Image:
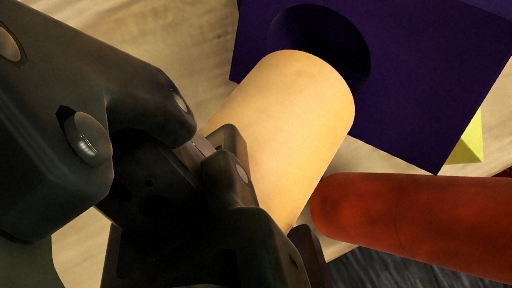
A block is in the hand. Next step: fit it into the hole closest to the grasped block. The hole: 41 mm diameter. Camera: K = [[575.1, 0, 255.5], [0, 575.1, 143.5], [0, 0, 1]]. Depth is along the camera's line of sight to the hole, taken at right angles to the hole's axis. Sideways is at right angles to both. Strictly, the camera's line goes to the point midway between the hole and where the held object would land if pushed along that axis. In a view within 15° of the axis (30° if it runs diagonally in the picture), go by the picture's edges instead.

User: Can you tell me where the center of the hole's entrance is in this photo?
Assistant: (316, 56)

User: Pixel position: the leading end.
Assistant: (302, 98)

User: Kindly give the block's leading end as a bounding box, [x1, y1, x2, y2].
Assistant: [252, 48, 355, 142]

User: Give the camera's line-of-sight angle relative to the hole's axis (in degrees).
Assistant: 39

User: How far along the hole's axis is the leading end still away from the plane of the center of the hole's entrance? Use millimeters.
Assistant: 19 mm

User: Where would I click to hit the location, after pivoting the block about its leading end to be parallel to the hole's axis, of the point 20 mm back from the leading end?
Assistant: (277, 133)

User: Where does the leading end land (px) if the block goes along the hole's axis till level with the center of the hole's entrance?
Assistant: (322, 69)

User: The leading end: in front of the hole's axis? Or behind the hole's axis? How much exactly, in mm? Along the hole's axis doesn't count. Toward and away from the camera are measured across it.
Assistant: 3 mm behind

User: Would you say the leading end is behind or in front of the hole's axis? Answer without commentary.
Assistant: behind

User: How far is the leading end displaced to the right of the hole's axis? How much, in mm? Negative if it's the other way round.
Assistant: 4

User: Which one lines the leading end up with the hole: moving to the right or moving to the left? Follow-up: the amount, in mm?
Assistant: 4 mm left

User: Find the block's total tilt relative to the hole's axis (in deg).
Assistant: 1
